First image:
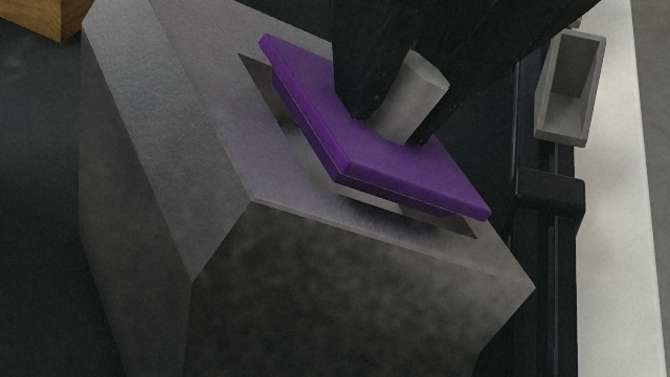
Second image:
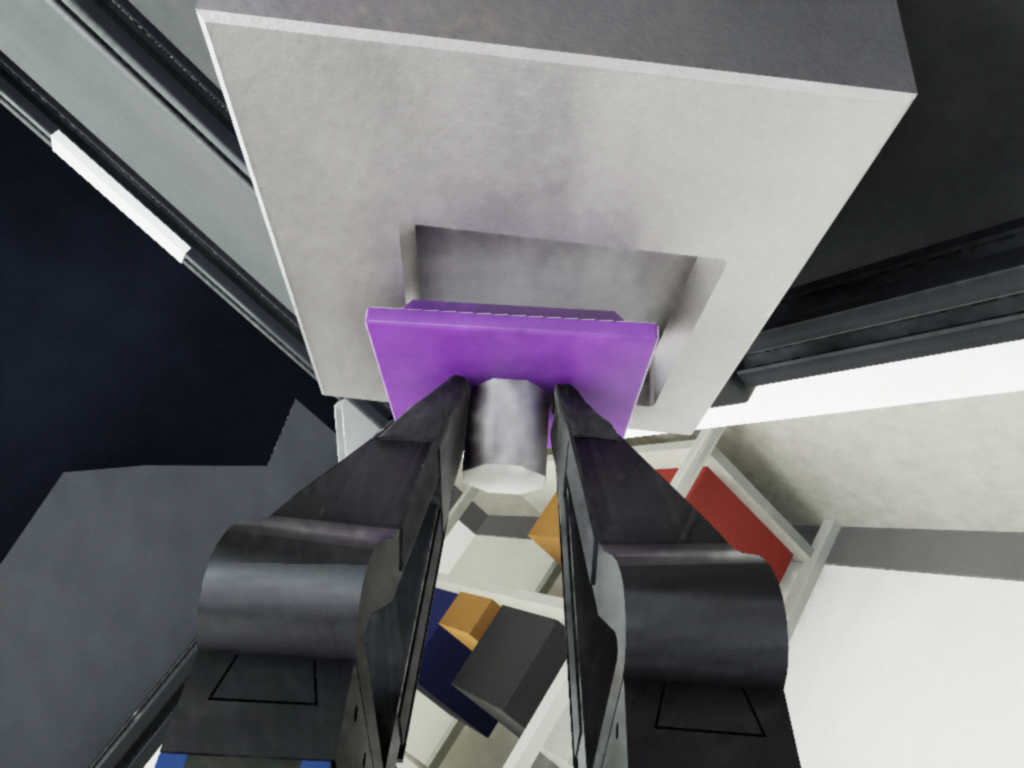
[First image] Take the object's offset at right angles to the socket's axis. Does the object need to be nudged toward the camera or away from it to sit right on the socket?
Away from it

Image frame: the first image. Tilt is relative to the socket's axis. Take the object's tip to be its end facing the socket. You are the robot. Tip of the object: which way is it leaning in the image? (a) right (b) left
b

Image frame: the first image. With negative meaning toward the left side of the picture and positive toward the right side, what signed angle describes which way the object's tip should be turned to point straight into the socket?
+2°

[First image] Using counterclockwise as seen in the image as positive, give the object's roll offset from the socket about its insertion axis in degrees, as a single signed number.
3

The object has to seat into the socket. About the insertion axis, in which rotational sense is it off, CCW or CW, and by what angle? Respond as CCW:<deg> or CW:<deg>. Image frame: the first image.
CCW:3

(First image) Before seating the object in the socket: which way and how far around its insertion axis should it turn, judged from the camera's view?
clockwise 3°
